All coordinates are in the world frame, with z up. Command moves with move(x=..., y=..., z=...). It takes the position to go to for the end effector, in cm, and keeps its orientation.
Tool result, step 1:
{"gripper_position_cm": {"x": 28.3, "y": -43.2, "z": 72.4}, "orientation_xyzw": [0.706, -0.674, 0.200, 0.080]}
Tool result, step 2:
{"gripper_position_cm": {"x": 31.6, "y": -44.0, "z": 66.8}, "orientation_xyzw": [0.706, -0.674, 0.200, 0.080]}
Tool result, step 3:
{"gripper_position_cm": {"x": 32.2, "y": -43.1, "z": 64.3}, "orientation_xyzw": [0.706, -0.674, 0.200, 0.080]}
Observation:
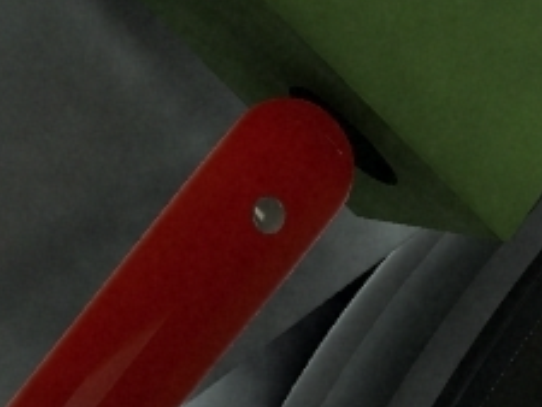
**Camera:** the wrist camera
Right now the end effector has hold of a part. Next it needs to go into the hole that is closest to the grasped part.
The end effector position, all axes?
{"x": 32.2, "y": -43.1, "z": 64.3}

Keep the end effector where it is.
move(x=32.2, y=-43.1, z=64.3)

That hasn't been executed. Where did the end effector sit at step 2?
{"x": 31.6, "y": -44.0, "z": 66.8}
